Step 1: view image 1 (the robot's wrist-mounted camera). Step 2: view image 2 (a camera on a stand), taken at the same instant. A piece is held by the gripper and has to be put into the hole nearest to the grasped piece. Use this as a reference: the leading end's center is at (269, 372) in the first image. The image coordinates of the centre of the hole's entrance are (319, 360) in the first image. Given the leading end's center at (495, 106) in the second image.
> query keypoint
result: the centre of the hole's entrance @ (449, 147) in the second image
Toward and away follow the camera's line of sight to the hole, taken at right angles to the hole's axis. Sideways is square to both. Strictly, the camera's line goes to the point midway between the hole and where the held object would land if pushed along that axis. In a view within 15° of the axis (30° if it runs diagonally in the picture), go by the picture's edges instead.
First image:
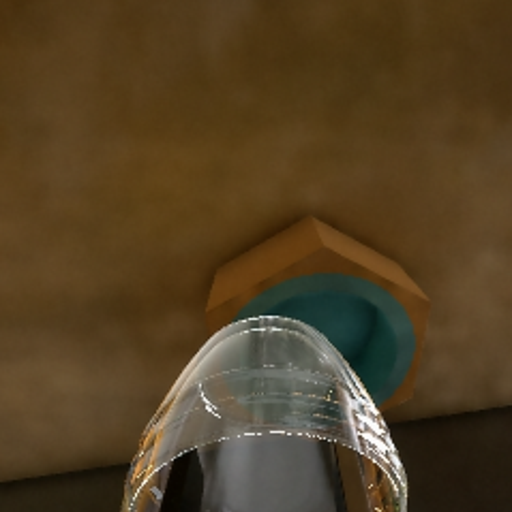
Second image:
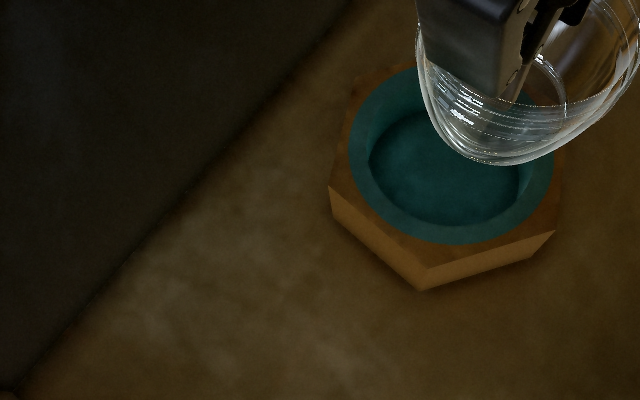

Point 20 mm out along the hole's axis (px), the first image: (326, 389)
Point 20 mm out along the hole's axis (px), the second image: (455, 128)
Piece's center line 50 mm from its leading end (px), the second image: (523, 40)
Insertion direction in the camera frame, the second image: [0.08, 0.36, 0.93]
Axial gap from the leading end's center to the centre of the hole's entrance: 12 mm
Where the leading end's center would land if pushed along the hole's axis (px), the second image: (490, 118)
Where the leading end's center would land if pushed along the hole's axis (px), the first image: (268, 355)

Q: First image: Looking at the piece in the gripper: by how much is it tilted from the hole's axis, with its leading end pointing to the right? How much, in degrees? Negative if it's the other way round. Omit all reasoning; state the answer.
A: 2

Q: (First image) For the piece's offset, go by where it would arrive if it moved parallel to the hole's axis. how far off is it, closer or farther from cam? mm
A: closer, 8 mm

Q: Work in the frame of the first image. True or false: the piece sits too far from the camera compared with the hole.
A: False

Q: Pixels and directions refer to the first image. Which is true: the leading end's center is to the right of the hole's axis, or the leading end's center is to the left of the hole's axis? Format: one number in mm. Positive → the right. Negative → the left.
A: -25

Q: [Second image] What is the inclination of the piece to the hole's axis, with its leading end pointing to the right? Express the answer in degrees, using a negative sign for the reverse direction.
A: -1
